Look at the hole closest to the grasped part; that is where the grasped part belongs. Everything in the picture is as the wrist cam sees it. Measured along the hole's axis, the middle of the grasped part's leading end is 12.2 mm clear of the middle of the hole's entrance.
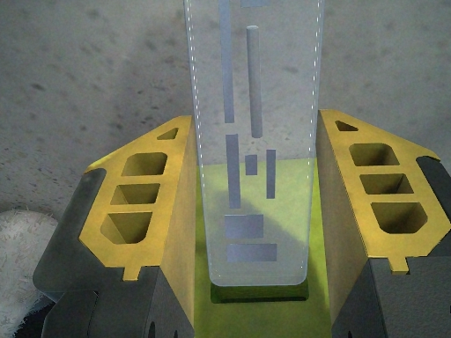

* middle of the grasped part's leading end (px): [257, 280]
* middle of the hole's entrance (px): [258, 289]
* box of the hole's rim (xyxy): [210, 275, 309, 303]
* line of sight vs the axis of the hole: 18°
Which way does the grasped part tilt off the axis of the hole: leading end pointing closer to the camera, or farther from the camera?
closer
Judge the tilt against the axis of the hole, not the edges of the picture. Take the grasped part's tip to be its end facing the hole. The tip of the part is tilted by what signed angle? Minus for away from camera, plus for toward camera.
+24°
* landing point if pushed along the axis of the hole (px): [259, 290]
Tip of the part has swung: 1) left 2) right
1
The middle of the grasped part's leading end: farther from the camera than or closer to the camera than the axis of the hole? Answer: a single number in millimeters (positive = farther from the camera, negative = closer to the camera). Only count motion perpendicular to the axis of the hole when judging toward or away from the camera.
0
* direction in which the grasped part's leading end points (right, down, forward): [0.05, 0.84, 0.54]
